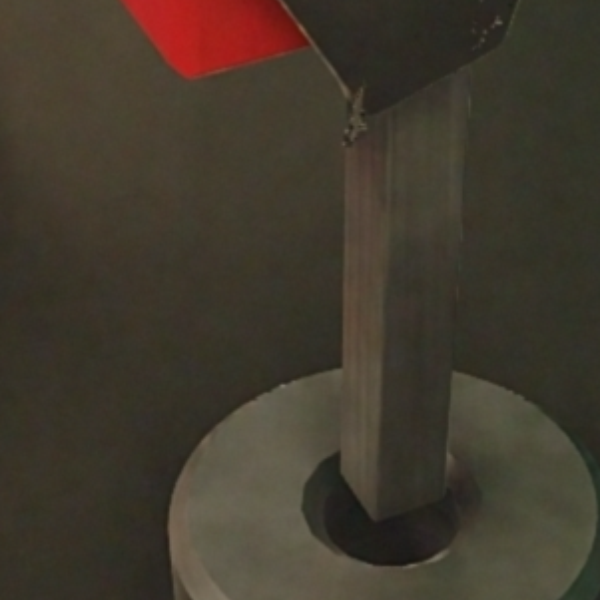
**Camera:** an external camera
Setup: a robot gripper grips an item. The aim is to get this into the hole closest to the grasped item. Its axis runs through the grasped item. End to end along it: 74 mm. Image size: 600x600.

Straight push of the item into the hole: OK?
Yes. It's lined up and straight, so slide it straight in.
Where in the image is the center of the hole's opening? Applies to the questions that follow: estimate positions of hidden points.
[391, 501]
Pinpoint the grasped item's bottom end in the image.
[392, 487]
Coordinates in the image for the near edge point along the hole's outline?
[391, 563]
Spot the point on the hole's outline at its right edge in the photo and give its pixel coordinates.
[476, 502]
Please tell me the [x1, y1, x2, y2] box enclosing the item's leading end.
[337, 448, 447, 527]
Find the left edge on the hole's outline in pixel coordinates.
[307, 500]
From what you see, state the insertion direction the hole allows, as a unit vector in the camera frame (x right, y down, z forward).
[0.02, 0.74, 0.67]
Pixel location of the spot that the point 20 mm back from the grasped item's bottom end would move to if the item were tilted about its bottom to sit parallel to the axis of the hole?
[393, 333]
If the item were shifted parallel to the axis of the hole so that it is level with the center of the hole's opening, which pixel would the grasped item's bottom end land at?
[392, 495]
